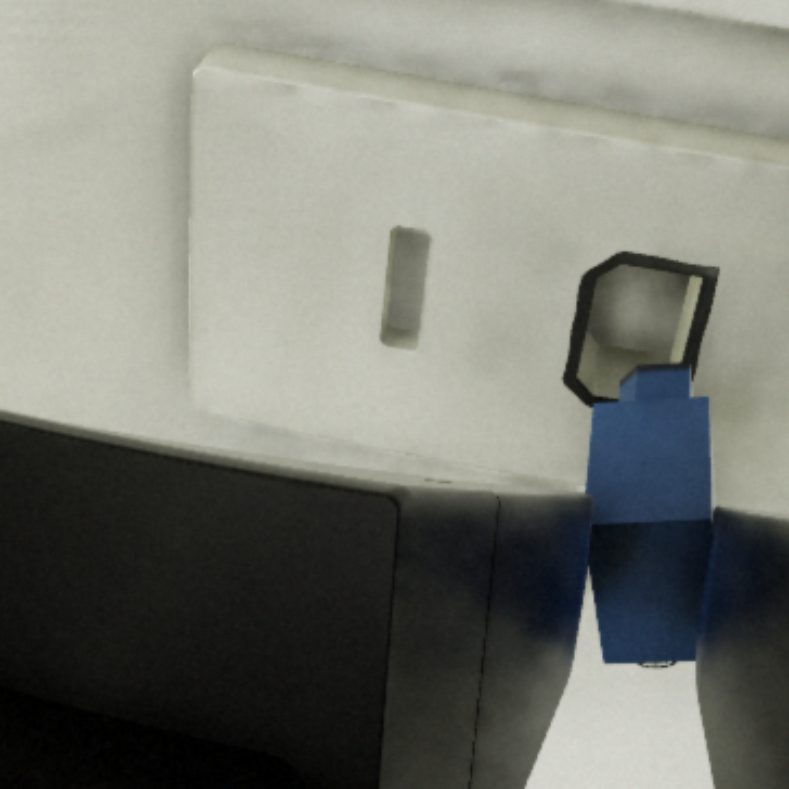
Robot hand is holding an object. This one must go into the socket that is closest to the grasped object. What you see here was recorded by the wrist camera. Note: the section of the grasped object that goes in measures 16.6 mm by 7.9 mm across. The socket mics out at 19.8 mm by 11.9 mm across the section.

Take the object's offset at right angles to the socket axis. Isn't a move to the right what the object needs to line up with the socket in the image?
No
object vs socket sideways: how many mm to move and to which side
3.1 mm, left
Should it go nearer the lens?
Yes
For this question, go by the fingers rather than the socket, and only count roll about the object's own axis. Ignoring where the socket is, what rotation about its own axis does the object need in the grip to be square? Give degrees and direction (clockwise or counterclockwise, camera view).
10° clockwise
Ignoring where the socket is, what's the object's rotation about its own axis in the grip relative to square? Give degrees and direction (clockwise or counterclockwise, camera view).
10° counterclockwise
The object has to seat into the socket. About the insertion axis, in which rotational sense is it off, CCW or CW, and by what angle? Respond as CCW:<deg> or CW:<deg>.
CCW:16
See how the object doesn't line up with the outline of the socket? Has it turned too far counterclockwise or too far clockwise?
counterclockwise
